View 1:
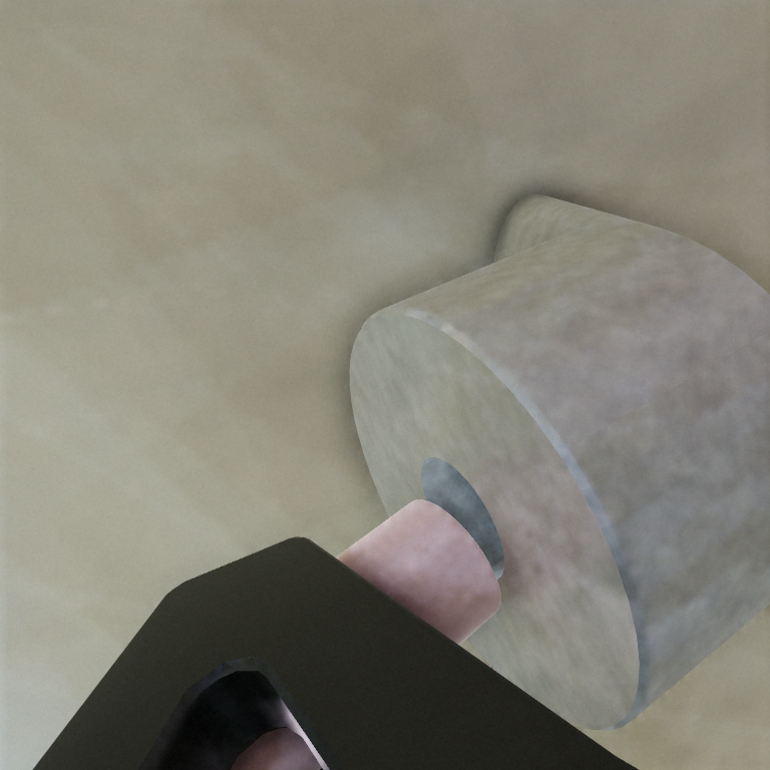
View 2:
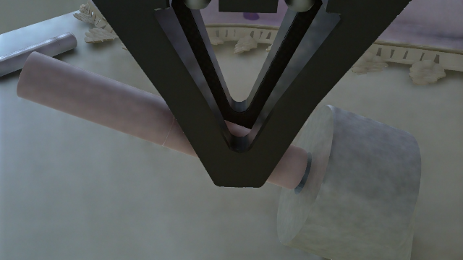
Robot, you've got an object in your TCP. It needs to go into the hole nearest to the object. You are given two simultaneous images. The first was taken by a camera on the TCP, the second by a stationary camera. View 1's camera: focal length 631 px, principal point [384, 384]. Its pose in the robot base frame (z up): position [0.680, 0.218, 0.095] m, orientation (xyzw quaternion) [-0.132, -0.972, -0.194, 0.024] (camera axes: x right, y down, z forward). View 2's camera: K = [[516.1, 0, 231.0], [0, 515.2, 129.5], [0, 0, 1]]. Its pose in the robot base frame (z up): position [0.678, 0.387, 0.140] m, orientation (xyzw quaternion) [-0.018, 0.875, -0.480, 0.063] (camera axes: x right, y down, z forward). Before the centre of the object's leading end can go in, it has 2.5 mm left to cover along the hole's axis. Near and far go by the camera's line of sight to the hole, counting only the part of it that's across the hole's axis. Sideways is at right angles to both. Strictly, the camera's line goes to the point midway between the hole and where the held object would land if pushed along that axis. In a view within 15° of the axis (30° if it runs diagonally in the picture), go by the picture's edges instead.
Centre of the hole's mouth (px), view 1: [459, 518]
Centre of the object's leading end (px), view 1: [455, 553]
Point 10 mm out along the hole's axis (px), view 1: [377, 566]
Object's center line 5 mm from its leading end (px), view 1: [417, 583]
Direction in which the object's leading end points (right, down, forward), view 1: [0.78, -0.48, 0.40]
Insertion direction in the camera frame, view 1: [0.84, -0.39, 0.37]
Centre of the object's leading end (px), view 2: [298, 169]
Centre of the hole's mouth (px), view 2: [302, 173]
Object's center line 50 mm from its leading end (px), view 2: [142, 114]
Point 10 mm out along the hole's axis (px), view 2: [272, 163]
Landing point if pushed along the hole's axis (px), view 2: [305, 172]
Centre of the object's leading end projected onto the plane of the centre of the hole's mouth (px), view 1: [475, 541]
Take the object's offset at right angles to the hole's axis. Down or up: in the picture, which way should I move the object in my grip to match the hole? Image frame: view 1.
up
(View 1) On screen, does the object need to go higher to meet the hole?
Yes
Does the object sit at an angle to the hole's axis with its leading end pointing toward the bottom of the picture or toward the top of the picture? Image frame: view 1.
Up
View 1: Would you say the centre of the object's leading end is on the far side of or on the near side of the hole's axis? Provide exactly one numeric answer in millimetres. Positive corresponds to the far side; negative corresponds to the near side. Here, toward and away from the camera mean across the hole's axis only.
0
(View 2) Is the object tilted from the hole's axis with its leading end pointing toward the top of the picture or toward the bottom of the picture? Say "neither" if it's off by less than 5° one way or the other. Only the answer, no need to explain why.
neither
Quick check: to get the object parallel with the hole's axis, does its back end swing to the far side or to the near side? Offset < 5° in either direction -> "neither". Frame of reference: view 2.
Far side
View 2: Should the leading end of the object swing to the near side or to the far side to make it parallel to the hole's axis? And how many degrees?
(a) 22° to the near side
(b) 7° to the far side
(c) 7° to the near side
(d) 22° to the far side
c
